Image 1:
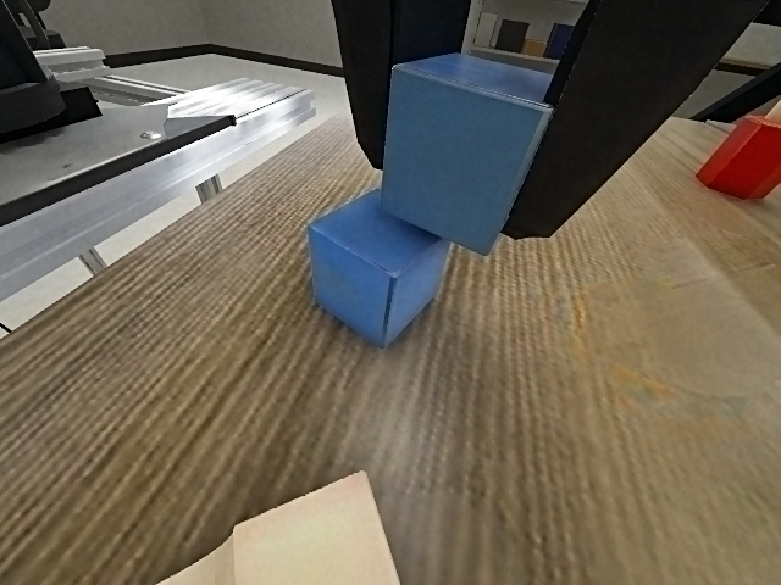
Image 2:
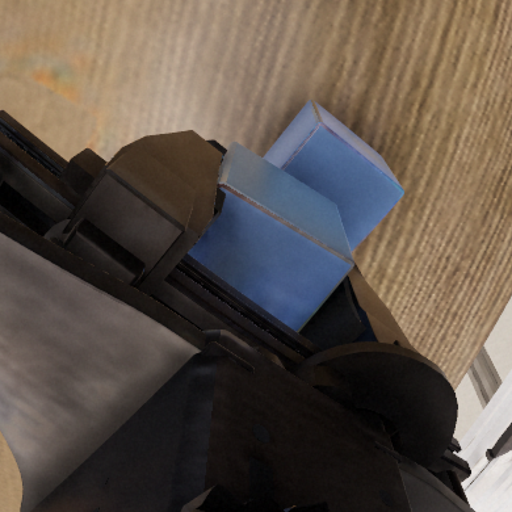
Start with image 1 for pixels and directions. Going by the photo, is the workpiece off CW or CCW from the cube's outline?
It's off 4.7° CCW.
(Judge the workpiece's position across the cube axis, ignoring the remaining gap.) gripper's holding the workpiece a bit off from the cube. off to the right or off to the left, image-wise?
to the right
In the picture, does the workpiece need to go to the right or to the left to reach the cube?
It needs to go to the left.
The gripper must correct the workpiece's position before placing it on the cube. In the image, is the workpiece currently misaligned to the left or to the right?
To the right
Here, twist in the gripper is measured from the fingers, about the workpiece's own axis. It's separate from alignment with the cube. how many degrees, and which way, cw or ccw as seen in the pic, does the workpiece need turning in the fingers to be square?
7.4° cw
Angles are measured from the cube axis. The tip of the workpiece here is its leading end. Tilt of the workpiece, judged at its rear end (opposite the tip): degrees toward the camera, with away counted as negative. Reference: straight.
1.9°
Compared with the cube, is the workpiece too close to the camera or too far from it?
Too far
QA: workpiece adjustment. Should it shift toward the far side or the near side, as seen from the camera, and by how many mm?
Near side, 5.5 mm
